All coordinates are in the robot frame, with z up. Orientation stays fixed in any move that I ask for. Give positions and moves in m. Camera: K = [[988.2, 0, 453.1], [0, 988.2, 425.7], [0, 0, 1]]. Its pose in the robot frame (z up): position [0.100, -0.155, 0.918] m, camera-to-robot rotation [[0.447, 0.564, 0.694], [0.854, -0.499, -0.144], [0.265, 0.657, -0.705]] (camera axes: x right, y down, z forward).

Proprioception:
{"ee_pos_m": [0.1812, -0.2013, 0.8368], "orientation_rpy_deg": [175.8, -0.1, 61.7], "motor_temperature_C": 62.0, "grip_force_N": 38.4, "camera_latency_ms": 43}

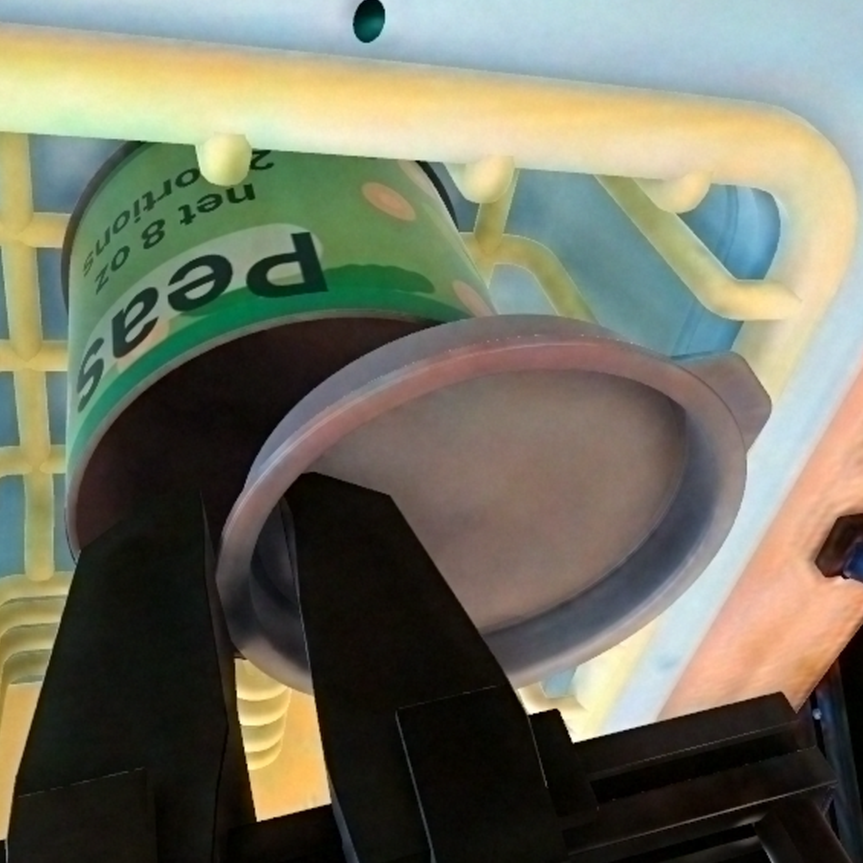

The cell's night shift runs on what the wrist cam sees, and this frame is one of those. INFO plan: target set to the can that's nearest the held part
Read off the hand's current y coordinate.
-0.2013

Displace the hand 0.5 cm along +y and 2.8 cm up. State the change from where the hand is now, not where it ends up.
[0.0000, 0.0050, 0.0280]

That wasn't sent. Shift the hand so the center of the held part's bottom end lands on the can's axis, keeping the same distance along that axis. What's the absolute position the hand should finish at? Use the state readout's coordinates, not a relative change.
[0.1753, -0.2187, 0.8368]
